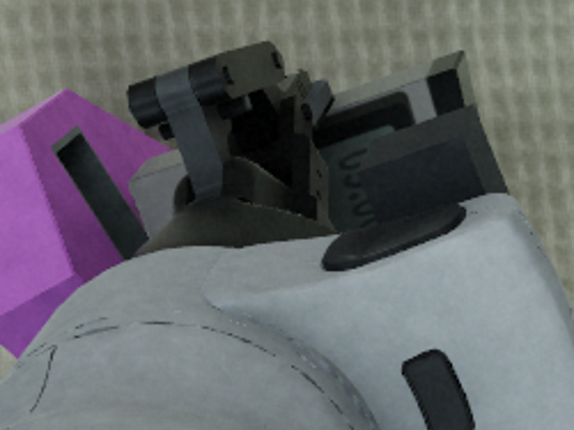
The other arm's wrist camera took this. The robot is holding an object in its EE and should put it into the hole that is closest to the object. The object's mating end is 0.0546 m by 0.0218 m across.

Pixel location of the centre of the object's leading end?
(167, 251)
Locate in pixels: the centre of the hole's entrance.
(121, 224)
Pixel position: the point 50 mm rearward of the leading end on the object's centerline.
(323, 203)
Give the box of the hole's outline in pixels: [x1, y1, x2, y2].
[55, 132, 183, 319]
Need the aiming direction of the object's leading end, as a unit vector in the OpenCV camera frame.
[-0.96, 0.29, 0.03]
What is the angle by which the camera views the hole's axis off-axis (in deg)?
69 deg
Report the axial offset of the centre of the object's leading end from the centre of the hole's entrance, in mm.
6.0 mm
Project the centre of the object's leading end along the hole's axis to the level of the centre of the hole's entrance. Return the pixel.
(150, 261)
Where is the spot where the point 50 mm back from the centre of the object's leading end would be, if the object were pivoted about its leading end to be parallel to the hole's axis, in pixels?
(310, 173)
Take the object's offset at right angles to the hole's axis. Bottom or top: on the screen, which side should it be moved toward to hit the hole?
top
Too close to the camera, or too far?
Too far.
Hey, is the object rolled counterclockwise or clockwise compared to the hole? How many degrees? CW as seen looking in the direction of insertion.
counterclockwise, 2 deg
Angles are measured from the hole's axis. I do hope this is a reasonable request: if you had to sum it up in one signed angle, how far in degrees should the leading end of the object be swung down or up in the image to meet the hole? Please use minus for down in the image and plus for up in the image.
-12°
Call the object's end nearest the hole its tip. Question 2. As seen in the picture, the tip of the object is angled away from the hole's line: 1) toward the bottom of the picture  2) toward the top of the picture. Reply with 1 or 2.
2
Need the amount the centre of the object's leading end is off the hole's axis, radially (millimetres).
15.2 mm
